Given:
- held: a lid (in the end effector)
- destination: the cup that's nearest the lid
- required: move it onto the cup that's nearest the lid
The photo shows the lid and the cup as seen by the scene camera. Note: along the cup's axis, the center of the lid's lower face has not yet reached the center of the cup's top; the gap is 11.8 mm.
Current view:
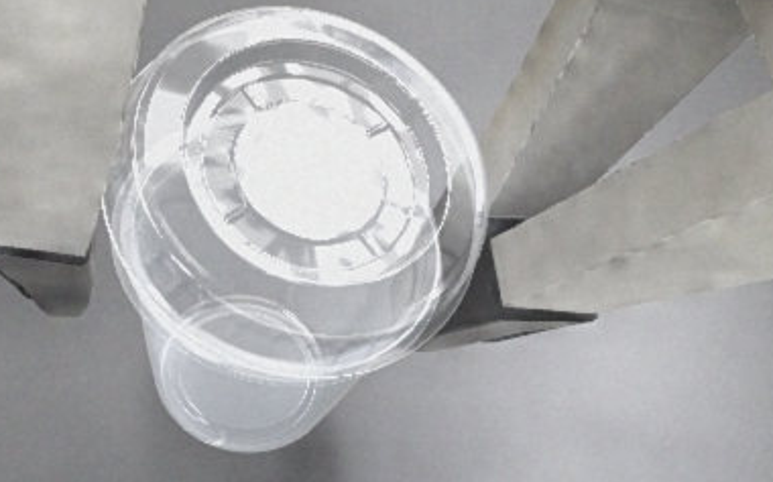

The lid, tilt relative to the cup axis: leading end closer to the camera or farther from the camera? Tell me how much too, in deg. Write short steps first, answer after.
Leading end at (298,187)
10 mm back along its center line: (324,145)
If it were straight, that would be at (314,131)
The difference has a component of 9.7 px closer to the camera
At about 6.39 px/mm, that's 9.7 / 6.39 = 1.5 mm
Its upper end leans asin(1.5 / 10) = 9° that way, so its leading end points farther from the camera
Final answer: 9 deg farther
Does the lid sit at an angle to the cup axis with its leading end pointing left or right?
left
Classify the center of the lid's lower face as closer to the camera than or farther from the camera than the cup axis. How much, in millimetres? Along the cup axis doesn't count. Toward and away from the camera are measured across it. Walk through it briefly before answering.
Leading end at (298,187), cup at (283,231)
Gap along the axis ≈ 11.8 mm
Pushed straight on, it lands at (281,246)
Its miss has a component of 15.3 px closer to the camera
Scale that way ≈ 6.11 px/mm
Offset = 15.3 / 6.11 = 2.5 mm
Final answer: 2.5 mm closer
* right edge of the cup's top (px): (447,277)
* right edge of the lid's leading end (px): (477,255)
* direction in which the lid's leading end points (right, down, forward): [-0.31, 0.48, 0.82]
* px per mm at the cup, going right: 7.8
